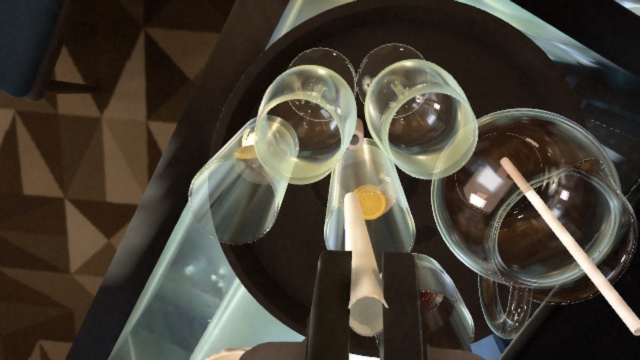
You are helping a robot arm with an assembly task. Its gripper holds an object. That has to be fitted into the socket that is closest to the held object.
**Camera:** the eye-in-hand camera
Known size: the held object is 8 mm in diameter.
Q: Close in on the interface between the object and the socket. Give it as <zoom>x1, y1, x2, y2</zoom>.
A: <zoom>270, 110, 400, 240</zoom>
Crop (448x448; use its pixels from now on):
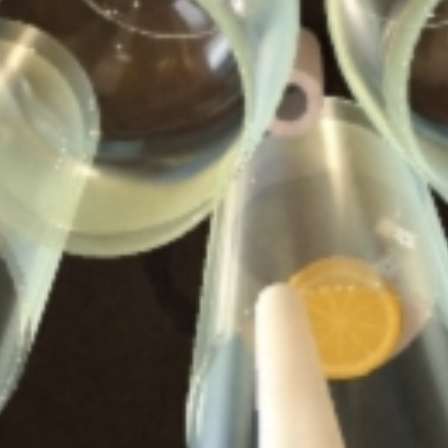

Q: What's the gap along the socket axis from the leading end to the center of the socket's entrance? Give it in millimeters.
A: Unclear when looking along the axis: about 120 to 165 mm. A side view would settle it.

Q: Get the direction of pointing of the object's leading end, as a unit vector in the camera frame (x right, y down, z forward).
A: [0.04, -0.07, 1.00]

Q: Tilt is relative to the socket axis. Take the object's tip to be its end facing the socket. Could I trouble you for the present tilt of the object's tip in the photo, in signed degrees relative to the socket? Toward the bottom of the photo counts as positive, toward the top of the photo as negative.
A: +13°

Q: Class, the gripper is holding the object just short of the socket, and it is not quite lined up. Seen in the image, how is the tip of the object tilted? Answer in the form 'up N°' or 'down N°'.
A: down 13°

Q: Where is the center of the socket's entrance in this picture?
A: (288, 102)

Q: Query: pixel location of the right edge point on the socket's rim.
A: (308, 102)

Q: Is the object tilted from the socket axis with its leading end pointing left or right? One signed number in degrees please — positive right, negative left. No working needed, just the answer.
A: -1

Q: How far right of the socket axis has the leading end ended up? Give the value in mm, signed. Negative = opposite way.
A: -1

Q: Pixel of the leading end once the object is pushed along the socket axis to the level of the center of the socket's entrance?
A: (285, 100)

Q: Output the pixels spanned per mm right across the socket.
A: 4.1

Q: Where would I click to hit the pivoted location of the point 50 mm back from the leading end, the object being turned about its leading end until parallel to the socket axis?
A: (277, 429)

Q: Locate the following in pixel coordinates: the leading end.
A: (280, 307)
